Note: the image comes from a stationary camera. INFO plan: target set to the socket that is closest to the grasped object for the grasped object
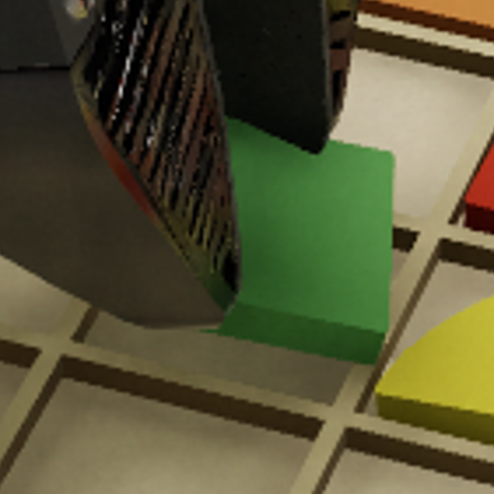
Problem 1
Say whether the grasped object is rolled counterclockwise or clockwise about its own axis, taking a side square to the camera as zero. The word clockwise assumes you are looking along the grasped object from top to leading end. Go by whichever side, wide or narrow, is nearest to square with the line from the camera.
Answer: Counterclockwise
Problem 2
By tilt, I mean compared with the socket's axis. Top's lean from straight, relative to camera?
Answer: 3° toward the camera.
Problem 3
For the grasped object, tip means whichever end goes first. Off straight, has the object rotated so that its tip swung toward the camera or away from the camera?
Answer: Away from the camera
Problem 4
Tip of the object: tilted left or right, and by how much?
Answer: Left by 13°
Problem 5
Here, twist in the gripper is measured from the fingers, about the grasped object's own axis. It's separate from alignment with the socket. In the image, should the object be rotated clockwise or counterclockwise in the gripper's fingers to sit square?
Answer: clockwise
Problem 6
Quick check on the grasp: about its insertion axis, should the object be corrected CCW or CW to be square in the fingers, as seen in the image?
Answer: CW
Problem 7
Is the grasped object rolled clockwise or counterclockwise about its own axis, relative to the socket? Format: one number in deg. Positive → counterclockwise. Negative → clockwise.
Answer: 17
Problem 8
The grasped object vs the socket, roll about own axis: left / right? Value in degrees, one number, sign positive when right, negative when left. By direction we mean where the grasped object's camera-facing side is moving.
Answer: 17
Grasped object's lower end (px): [252, 248]
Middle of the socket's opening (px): [247, 285]
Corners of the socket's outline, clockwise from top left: [166, 170], [423, 232], [333, 407], [67, 341]
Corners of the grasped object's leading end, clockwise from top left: [132, 133], [382, 186], [376, 367], [115, 313]
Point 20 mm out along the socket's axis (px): [249, 132]
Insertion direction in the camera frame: [0.00, 0.76, 0.65]
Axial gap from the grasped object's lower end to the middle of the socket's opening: 5 mm
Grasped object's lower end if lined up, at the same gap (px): [248, 245]
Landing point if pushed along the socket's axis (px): [251, 288]
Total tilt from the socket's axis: 13 degrees
